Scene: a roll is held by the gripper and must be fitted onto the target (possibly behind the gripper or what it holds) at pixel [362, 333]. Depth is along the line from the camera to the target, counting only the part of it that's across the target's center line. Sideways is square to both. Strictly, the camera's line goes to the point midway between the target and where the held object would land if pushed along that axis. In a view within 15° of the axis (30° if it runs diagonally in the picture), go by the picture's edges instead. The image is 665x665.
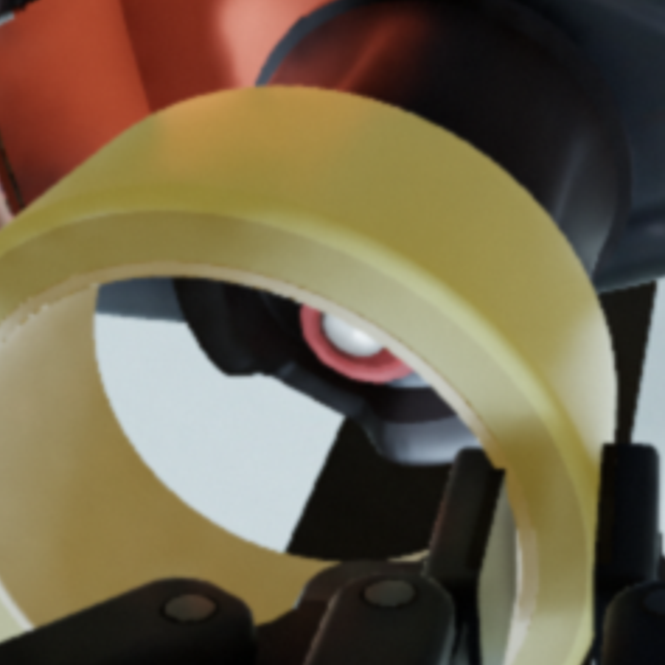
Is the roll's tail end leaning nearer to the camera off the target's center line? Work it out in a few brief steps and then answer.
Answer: Leading end at (312, 373)
30 mm back along its center line: (263, 469)
If it were straight, that would be at (249, 499)
The difference has a component of 29.5 px nearer to the camera
At about 4.29 px/mm, that's 29.5 / 4.29 = 6.9 mm
Its tail end leans asin(6.9 / 30) = 13° that way, so its leading end points further from the camera
Final answer: Yes

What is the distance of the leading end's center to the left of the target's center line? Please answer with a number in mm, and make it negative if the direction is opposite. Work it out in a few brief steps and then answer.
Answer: Leading end at (312, 373), target at (362, 333)
Gap along the axis ≈ 11.6 mm
Pushed straight on, it lands at (333, 330)
Its miss has a component of 26.7 px to the left
Scale that way ≈ 5.94 px/mm
Offset = 26.7 / 5.94 = 4.5 mm
Final answer: 4.5

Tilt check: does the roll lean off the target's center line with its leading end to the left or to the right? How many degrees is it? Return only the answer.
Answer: 0°

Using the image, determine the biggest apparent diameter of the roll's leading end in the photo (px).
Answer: 596

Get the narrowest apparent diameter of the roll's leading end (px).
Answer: 500

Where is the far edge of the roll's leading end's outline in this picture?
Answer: (217, 573)
